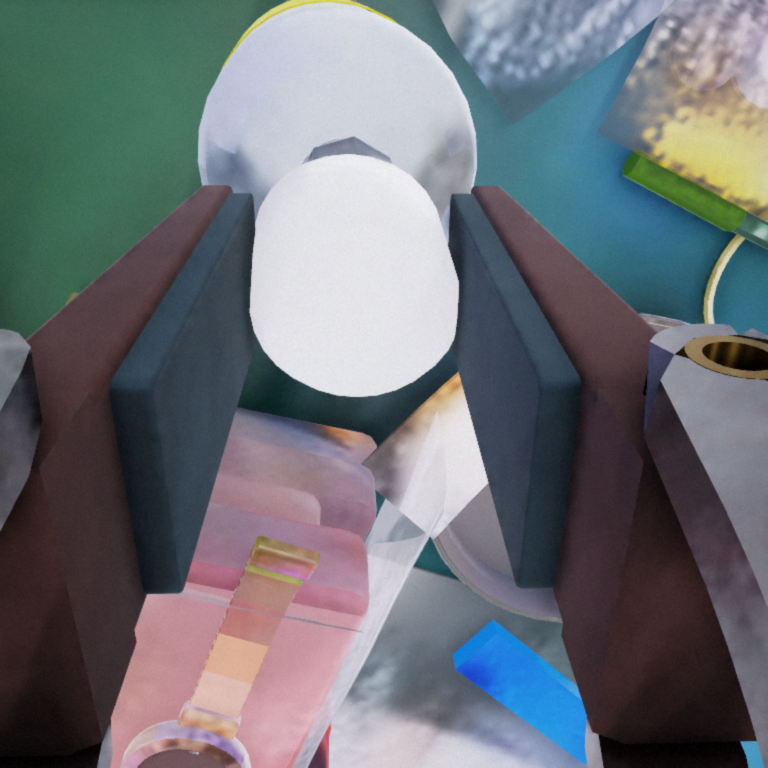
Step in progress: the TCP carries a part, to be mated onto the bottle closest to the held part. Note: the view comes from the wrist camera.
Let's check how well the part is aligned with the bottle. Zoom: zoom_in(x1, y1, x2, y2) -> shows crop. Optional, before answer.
zoom_in(140, 20, 530, 410)
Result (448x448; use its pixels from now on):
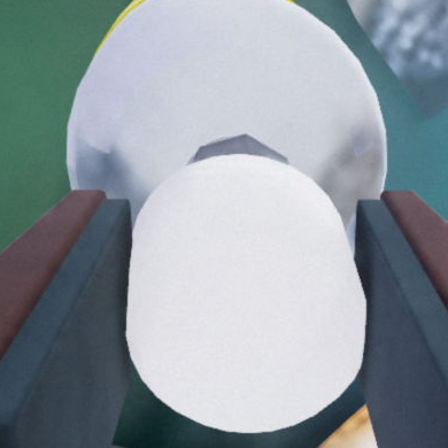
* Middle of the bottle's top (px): (238, 213)
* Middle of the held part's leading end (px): (240, 259)
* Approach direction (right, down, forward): [-0.05, -0.42, 0.91]
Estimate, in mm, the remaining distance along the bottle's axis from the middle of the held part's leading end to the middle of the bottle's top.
Can't tell exactly from nearly end-on: roughly 44 to 61 mm. A side view would settle it.
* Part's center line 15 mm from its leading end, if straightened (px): (241, 293)
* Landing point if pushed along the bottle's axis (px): (237, 192)
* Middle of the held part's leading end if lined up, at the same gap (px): (242, 287)
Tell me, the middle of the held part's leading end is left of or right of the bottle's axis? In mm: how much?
0 mm
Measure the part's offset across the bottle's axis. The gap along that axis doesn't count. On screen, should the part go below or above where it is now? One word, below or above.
below
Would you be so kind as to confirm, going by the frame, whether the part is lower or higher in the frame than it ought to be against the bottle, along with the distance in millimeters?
Higher, 4 mm
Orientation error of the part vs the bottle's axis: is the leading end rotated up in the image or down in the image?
Up
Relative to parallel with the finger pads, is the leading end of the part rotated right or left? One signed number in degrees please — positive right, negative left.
-0.7
